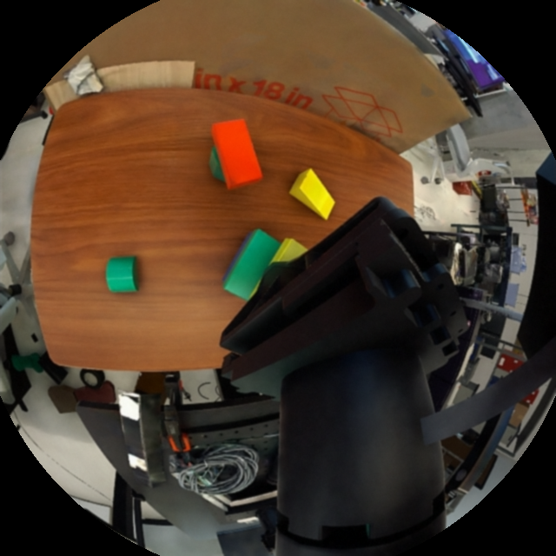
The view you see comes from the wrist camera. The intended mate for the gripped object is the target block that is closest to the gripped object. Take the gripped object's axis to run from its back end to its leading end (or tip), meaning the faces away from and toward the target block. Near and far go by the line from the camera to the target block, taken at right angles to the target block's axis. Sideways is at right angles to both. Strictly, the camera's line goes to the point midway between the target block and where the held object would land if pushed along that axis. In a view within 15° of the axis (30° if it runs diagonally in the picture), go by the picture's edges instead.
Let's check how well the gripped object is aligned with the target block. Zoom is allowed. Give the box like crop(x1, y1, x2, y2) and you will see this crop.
crop(180, 200, 330, 350)
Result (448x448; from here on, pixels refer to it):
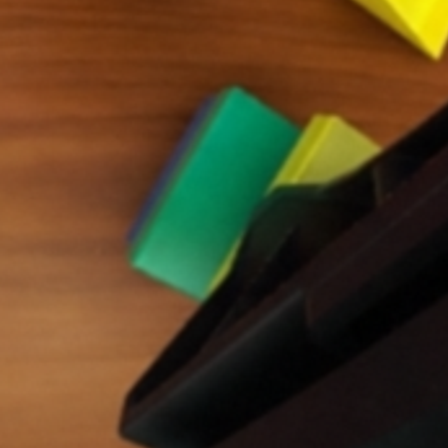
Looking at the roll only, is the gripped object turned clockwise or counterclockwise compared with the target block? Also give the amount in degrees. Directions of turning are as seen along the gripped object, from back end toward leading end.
clockwise, 1 deg
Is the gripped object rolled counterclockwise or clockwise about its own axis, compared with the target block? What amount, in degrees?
clockwise, 1 deg
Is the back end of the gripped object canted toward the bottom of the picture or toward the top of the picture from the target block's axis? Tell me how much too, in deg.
down, 3 deg
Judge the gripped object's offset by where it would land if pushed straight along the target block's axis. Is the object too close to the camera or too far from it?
Too far
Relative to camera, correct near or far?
Near
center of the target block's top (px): (222, 197)
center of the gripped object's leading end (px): (298, 229)
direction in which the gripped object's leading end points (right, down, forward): [-0.35, -0.21, 0.91]
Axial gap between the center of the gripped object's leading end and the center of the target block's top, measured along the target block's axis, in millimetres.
Hard to tell at this size: roughly 0 to 16 mm. A closer look would help.
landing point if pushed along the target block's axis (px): (283, 223)
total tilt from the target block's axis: 3 deg
